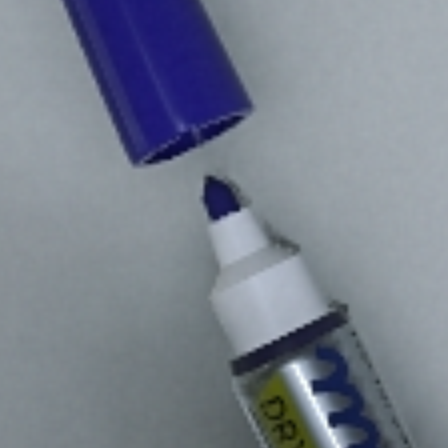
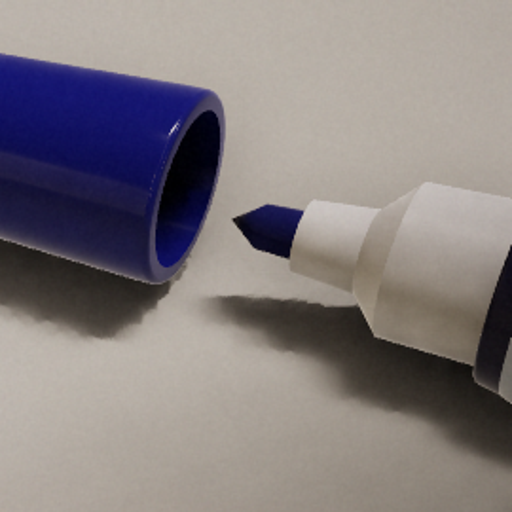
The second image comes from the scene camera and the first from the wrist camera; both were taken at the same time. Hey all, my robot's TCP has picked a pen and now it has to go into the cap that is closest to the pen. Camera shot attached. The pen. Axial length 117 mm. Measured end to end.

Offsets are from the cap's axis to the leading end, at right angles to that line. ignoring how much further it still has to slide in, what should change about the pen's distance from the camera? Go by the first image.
make it closer
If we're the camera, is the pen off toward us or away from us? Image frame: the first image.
away from us
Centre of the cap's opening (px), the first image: (194, 139)
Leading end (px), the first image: (206, 173)
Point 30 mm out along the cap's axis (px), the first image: (288, 333)
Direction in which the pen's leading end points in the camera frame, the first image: [-0.43, -0.90, -0.03]
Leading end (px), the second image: (231, 219)
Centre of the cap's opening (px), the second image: (188, 190)
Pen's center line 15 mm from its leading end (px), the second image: (390, 257)
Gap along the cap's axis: 4.8 mm
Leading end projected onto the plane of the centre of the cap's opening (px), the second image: (183, 207)
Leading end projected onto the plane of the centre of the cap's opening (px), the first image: (192, 142)
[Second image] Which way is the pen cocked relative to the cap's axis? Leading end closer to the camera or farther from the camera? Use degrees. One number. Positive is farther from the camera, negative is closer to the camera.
0
